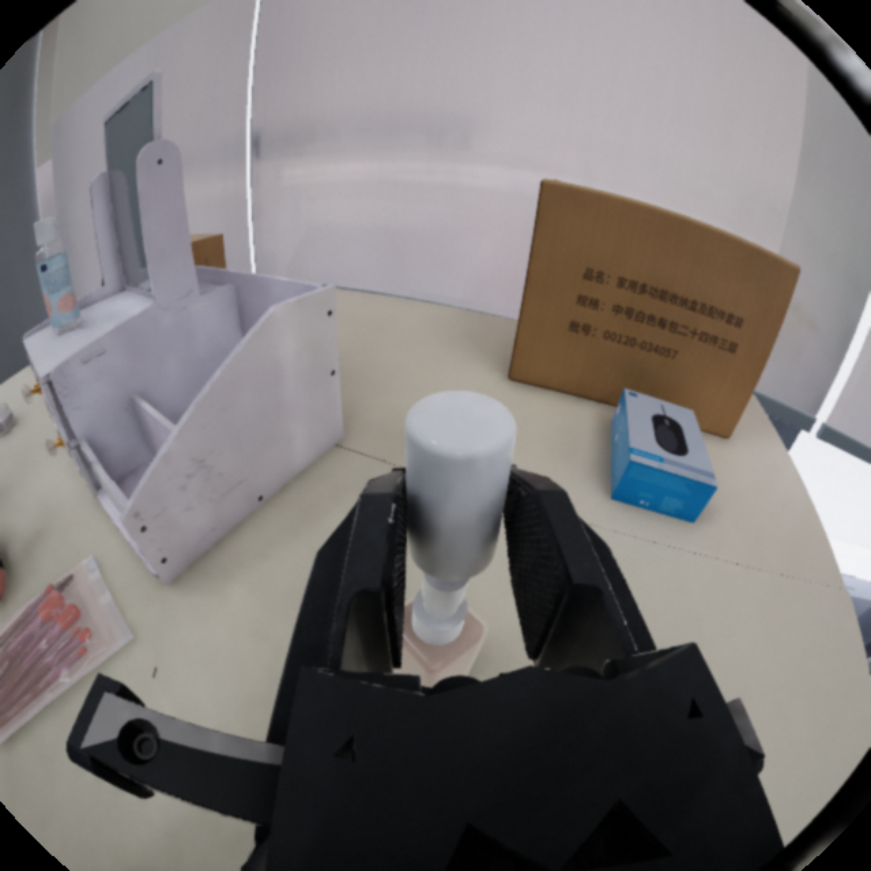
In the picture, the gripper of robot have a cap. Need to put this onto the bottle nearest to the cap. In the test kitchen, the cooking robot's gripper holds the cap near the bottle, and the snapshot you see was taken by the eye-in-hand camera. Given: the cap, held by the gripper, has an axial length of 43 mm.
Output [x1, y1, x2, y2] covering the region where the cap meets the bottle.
[270, 310, 590, 630]
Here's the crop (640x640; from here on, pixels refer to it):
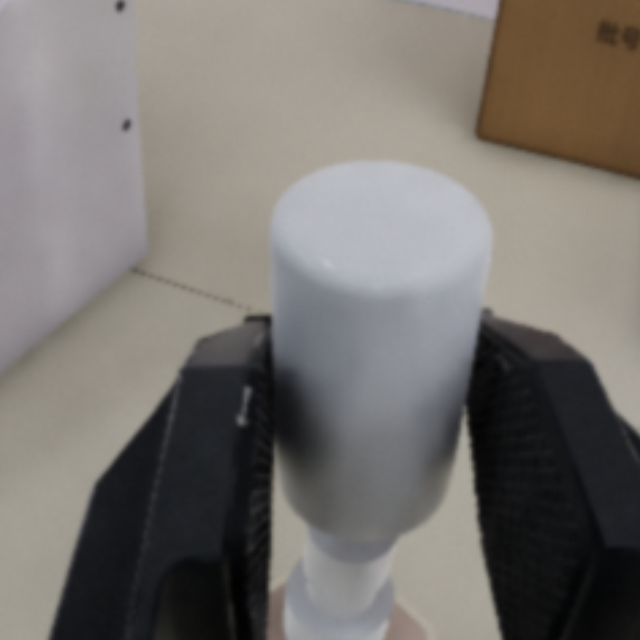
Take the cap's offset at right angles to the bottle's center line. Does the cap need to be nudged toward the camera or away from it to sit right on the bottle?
Away from it
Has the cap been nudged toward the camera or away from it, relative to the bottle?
Toward it
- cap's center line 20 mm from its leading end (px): (371, 367)
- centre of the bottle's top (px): (354, 521)
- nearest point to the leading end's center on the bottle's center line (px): (365, 458)
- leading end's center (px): (363, 469)
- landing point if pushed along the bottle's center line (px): (352, 532)
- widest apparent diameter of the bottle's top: 93 px
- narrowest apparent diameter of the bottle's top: 76 px
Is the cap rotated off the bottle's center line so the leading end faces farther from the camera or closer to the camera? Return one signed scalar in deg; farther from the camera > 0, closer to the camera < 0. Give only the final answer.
-0.3
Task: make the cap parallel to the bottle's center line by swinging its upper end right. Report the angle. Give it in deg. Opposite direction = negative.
+3.6
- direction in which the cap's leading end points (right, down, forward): [-0.02, 0.80, 0.59]
